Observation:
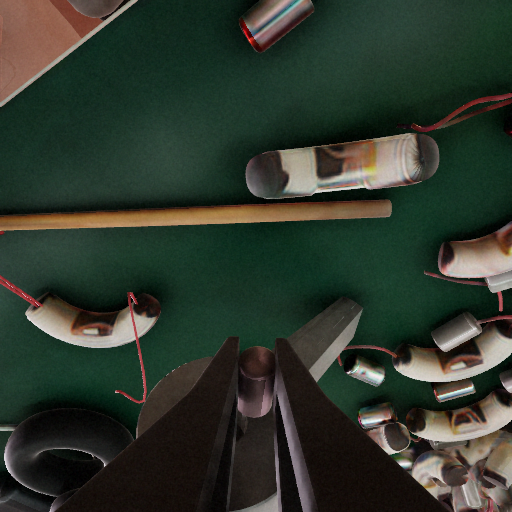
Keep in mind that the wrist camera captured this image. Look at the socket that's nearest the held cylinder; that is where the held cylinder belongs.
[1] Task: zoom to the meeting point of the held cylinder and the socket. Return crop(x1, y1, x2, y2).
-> crop(160, 312, 360, 512)
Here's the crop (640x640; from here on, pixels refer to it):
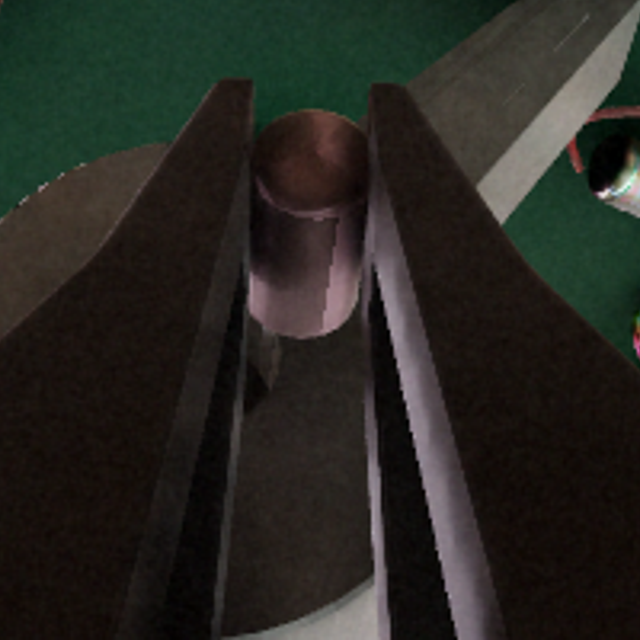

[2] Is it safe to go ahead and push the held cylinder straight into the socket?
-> Not yet. Shift the held cylinder 8.6 mm to the left. Then guide it straight in.
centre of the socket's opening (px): [201, 350]
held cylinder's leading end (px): [298, 288]
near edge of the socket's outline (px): [190, 428]
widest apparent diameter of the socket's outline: 159 px
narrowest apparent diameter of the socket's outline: 146 px
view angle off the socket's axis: 30.8°
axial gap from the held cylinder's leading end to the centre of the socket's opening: 12.7 mm
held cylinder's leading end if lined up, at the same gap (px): [206, 275]
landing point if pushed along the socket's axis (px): [288, 363]
